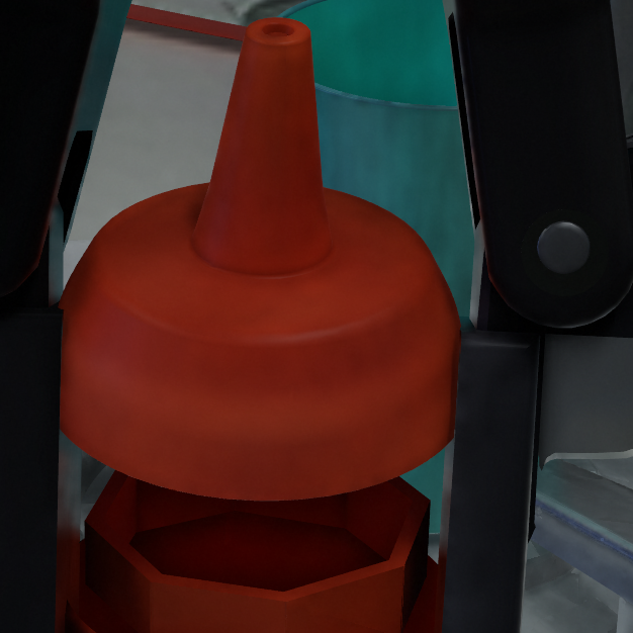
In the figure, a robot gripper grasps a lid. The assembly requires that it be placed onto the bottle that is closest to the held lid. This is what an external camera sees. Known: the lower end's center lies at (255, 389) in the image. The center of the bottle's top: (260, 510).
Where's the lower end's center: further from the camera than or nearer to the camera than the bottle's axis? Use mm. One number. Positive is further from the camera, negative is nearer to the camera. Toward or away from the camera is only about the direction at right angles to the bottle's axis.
-0.1
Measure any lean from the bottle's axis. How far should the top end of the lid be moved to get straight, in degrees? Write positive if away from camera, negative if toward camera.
+4°
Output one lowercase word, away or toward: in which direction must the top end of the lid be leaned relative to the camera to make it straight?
away
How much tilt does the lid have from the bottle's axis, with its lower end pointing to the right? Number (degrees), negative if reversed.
0
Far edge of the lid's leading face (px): (258, 284)
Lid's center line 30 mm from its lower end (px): (261, 60)
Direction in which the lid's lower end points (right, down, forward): [-0.01, 0.85, 0.52]
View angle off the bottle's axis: 60°
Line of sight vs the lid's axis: 58°
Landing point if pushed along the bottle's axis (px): (253, 510)
